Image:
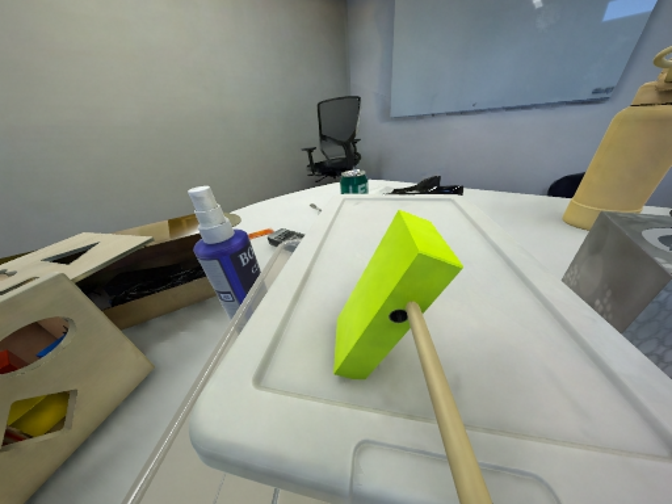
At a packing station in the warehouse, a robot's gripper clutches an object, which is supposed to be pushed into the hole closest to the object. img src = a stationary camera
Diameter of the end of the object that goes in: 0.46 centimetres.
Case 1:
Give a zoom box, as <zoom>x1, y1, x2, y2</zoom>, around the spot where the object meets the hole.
<zoom>350, 250, 490, 390</zoom>
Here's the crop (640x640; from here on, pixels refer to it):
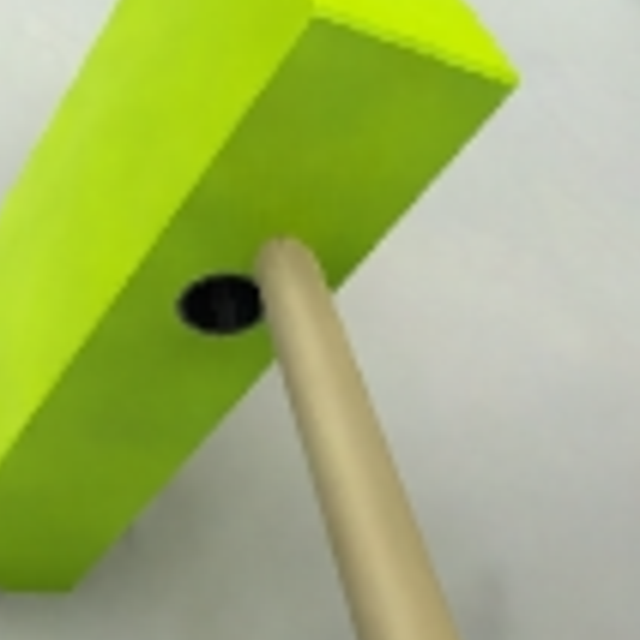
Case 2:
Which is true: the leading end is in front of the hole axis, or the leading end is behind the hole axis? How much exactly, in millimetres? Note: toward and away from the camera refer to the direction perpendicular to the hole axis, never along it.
in front, 6 mm
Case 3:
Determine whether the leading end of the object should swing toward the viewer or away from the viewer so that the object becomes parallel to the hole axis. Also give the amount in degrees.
toward, 3 degrees
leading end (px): [280, 252]
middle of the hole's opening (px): [223, 304]
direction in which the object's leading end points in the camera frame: [0.07, -0.50, 0.86]
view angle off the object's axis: 45 degrees
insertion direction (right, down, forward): [0.06, -0.54, 0.84]
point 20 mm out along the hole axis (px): [285, 563]
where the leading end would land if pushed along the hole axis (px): [276, 237]
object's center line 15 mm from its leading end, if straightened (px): [340, 439]
